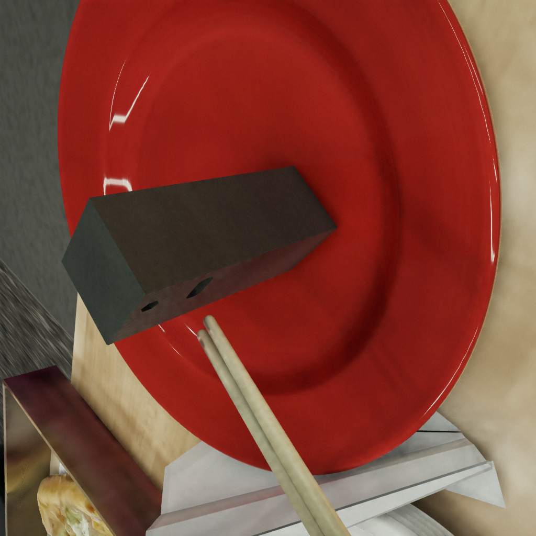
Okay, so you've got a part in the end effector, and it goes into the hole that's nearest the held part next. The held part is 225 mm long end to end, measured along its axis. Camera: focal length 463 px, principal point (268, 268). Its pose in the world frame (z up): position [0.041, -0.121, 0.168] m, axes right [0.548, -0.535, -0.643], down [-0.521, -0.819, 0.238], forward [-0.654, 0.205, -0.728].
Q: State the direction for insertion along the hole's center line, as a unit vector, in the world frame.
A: [0.00, 1.00, 0.00]
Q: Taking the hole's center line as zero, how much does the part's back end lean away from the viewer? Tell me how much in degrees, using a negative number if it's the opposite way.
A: -20
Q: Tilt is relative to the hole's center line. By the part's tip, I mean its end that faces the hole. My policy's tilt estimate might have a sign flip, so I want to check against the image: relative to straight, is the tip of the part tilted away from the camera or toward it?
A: The tip is tilted away from the camera.
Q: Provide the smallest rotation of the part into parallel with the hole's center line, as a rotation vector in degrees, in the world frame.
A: [12, 0, -15]
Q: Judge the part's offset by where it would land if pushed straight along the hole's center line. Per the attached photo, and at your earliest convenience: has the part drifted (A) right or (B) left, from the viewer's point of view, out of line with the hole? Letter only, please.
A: B
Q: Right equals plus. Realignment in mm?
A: 5.0 mm
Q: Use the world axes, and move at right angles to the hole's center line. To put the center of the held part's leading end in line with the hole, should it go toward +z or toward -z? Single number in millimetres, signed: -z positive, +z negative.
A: +4.2
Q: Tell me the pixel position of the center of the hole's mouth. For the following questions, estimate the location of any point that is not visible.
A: (199, 287)
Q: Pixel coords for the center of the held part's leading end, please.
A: (203, 324)
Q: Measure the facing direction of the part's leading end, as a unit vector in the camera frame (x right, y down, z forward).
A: [-0.52, -0.68, 0.51]
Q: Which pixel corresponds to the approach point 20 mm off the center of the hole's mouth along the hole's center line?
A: (231, 340)
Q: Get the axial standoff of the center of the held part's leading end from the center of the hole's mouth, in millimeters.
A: 11.2
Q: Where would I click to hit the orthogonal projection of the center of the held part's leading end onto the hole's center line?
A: (217, 316)
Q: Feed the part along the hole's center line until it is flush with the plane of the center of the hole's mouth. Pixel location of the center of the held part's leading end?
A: (186, 295)
